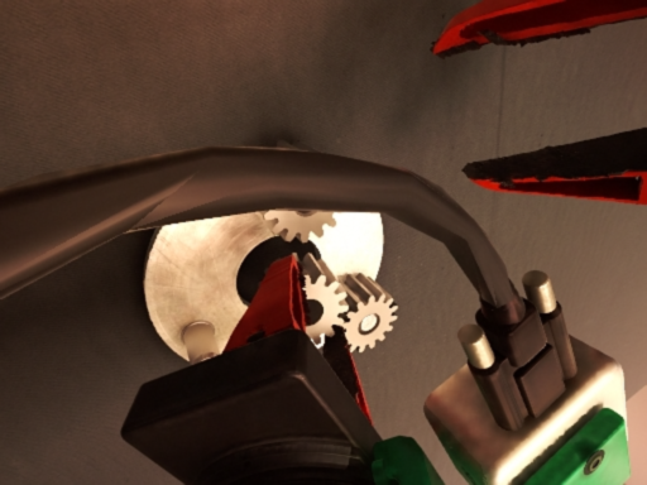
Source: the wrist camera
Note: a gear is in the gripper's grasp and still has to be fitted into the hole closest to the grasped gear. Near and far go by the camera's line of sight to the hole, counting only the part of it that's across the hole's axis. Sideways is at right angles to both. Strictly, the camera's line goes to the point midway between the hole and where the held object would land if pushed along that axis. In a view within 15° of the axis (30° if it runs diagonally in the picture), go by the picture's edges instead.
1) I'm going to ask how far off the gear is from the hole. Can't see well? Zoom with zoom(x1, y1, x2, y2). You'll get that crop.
zoom(180, 200, 380, 400)
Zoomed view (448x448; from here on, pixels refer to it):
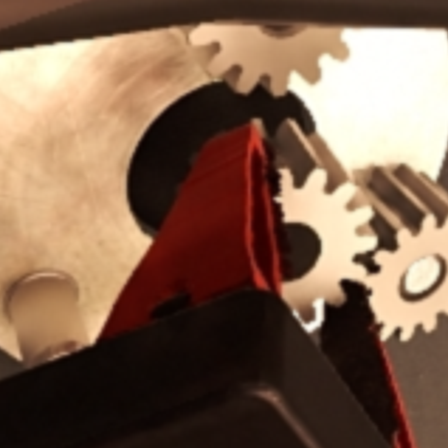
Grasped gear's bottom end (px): (260, 196)
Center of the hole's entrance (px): (227, 170)
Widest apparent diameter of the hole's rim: 204 px
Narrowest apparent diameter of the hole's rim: 160 px
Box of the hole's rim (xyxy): [128, 77, 316, 254]
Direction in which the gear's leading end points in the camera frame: [-0.29, -0.37, 0.88]
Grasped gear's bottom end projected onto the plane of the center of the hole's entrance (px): (245, 176)
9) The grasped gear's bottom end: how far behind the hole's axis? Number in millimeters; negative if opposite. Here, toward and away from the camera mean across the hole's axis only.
+5.2
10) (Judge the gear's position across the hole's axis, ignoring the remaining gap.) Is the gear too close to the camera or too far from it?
Too far
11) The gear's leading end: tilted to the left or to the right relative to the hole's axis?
Right
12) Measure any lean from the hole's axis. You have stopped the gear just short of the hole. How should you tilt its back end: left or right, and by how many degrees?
Right, 6°
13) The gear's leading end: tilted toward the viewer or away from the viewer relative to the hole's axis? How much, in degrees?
9° away
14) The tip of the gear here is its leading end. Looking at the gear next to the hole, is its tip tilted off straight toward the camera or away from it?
Its tip is tilted off away from the camera.
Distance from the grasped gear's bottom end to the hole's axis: 5.8 mm
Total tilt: 11°
